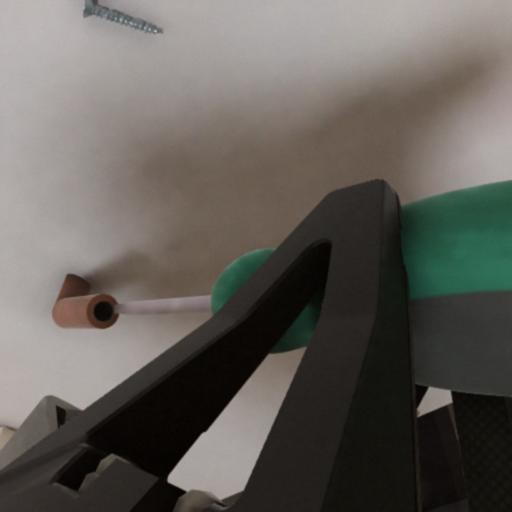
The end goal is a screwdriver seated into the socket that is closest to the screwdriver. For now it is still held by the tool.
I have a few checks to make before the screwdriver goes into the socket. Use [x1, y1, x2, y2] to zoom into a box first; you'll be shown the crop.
[70, 270, 170, 370]
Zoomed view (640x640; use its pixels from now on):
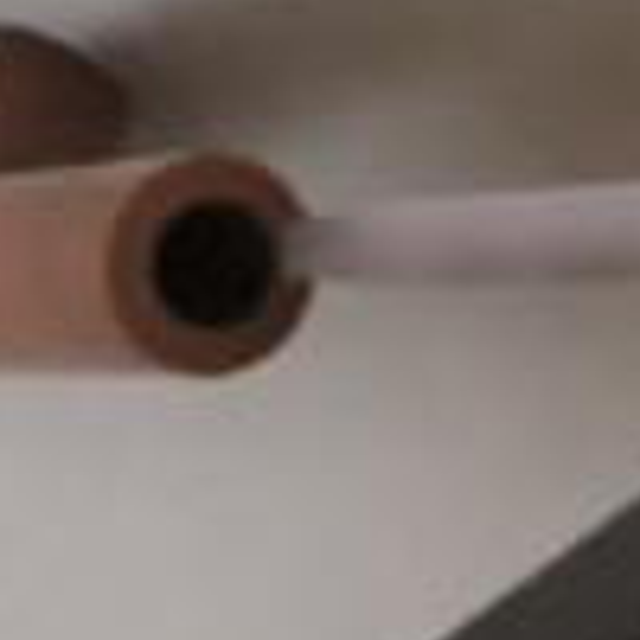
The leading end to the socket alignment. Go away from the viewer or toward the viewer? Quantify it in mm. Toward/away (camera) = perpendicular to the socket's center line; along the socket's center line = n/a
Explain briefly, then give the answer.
Leading end at (282,252), socket at (214,264)
Gap along the axis ≈ 14.1 mm
Pushed straight in, it lands at (185,258)
Its miss has a component of 28.6 px toward the viewer
Scale that way ≈ 15.12 px/mm
Offset = 28.6 / 15.12 = 1.9 mm
So: 1.9 mm away
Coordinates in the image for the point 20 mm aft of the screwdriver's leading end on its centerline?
(439,242)
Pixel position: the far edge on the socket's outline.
(274,261)
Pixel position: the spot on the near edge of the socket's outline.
(152,268)
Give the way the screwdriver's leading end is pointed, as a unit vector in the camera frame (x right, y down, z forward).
[-0.64, 0.11, 0.76]
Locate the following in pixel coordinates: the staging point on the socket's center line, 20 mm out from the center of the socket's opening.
(356,256)
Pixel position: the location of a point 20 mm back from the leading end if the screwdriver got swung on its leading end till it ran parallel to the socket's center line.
(439,243)
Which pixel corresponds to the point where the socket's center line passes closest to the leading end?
(312,259)
